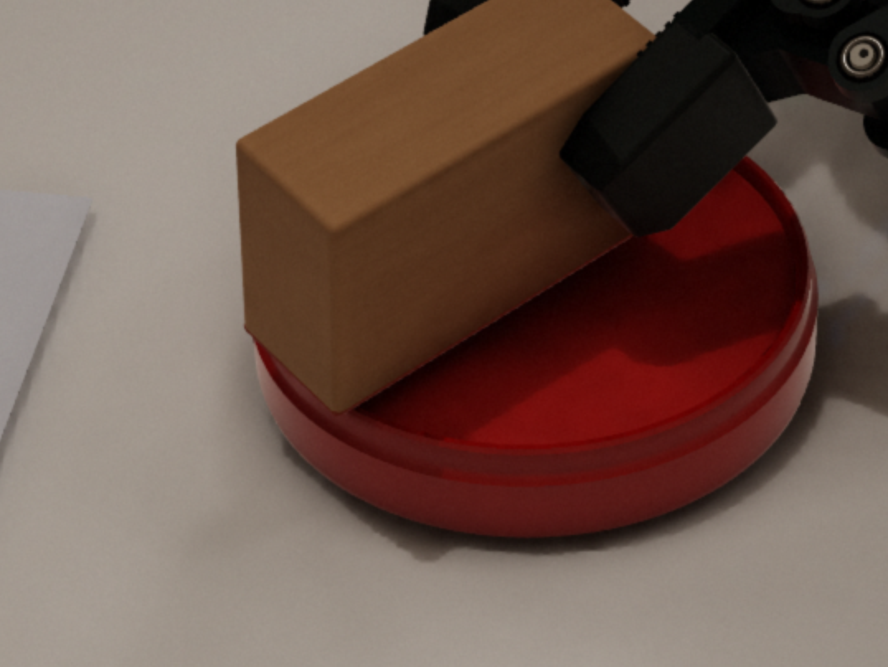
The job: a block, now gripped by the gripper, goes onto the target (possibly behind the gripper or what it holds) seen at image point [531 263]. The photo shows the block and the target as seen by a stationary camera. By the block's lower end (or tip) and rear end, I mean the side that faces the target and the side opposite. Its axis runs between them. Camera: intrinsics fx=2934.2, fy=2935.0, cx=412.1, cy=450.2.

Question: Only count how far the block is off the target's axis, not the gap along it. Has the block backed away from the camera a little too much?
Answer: No
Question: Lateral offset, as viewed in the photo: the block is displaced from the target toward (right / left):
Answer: Left
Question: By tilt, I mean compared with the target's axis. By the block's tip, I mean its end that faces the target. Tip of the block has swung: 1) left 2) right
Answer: 1
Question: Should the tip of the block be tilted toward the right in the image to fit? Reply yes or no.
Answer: yes
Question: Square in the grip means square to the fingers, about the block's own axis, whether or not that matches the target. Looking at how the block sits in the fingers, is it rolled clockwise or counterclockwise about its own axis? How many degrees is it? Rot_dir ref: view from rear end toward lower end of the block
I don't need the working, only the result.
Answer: counterclockwise, 1.5°
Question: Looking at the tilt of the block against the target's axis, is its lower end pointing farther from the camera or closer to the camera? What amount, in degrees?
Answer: farther, 7.5°
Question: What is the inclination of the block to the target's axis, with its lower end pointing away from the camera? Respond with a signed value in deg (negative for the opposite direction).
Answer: 7.5
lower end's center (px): x=446, y=279
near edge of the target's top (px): x=543, y=456
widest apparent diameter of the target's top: 556 px
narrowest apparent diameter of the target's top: 357 px
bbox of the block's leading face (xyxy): [241, 148, 646, 422]
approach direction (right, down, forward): [0.05, 0.72, 0.69]
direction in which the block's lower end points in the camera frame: [-0.01, 0.63, 0.78]
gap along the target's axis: 3.1 mm
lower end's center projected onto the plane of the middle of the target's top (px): x=447, y=301
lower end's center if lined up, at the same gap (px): x=531, y=242
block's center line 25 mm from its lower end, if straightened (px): x=436, y=99
